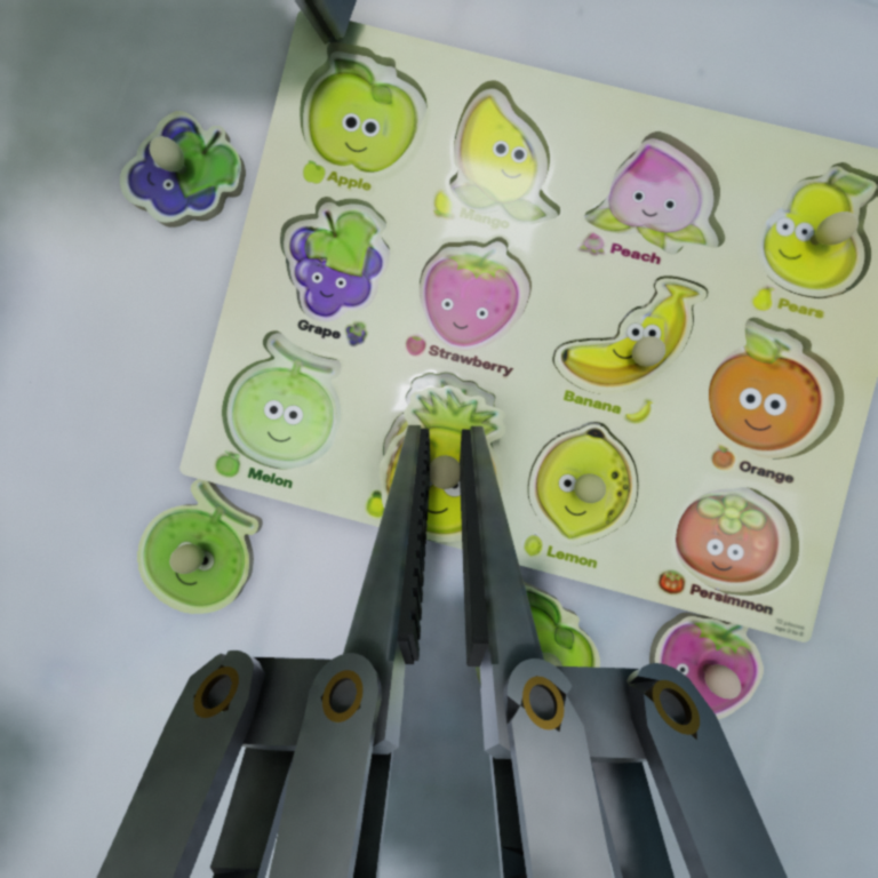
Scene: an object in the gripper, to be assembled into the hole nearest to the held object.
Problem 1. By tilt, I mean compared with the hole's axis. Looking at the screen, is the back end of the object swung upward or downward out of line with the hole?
downward

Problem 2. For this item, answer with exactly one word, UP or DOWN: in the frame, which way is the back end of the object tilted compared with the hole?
DOWN

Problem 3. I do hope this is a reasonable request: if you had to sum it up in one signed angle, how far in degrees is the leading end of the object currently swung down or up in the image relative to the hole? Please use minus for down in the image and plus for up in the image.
+6°

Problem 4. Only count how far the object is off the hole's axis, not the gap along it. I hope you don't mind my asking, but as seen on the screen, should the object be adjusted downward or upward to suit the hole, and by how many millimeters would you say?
Upward, 9 mm

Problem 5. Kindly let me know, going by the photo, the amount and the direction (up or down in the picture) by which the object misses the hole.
Down, 9 mm
